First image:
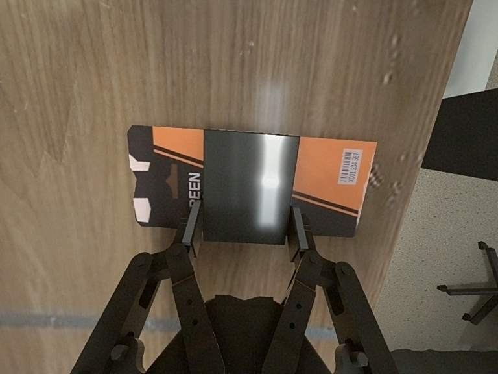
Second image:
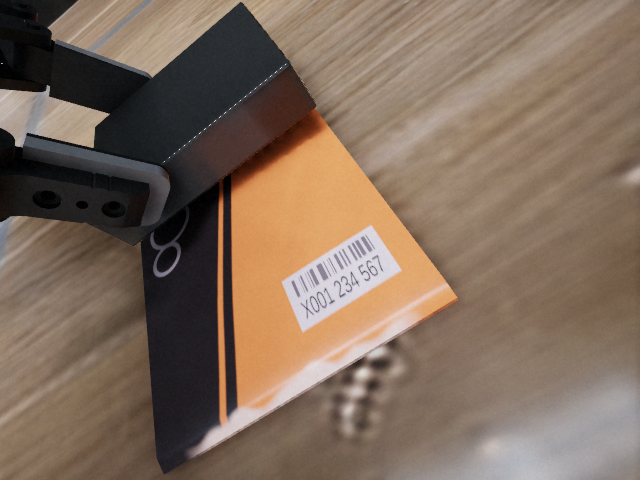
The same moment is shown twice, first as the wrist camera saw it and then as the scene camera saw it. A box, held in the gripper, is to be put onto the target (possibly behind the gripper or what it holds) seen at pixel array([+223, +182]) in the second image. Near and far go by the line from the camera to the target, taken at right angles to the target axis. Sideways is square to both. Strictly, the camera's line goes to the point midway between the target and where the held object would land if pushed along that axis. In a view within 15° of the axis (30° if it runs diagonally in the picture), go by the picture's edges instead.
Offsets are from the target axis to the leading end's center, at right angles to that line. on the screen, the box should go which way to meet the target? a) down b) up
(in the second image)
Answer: a

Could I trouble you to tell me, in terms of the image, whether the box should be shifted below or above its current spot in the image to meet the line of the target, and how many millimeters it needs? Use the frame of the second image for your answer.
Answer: Below, 9 mm

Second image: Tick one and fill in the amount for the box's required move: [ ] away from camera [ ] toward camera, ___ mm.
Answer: Toward camera, 24 mm

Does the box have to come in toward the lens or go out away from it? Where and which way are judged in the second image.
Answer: in

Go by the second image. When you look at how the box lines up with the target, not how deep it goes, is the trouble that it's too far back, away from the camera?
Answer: Yes
